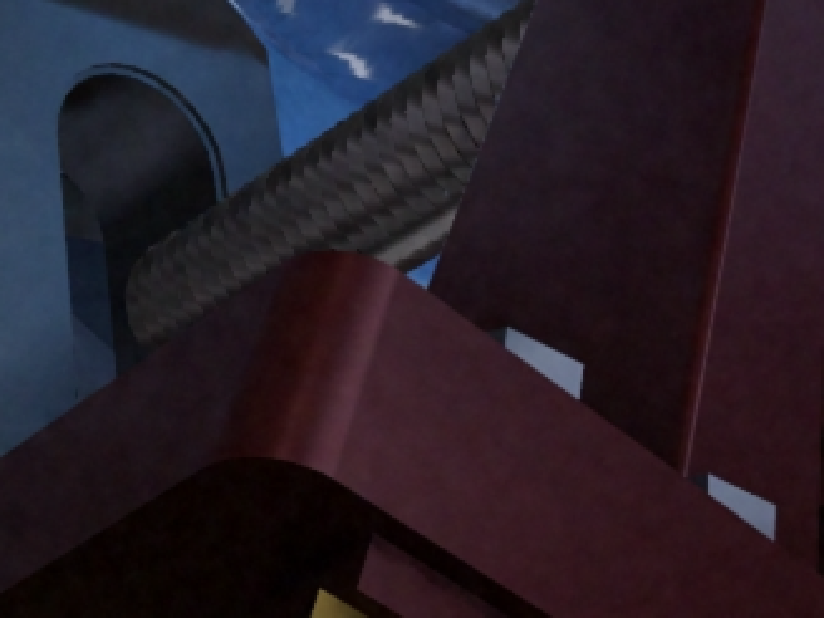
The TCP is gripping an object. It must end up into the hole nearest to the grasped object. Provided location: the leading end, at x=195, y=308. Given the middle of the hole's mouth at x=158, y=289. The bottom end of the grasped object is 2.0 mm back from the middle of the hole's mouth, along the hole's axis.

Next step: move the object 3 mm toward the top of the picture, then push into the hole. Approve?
Not yet. Swing the object's rear end 9° to the far side, pivoting on its leading end. Then make that move, and push it straight in.

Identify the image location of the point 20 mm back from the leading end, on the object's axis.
x=319, y=231

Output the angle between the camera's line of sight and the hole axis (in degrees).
47

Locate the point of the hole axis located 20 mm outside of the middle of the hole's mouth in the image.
x=300, y=201

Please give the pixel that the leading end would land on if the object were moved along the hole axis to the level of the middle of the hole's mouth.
x=181, y=316
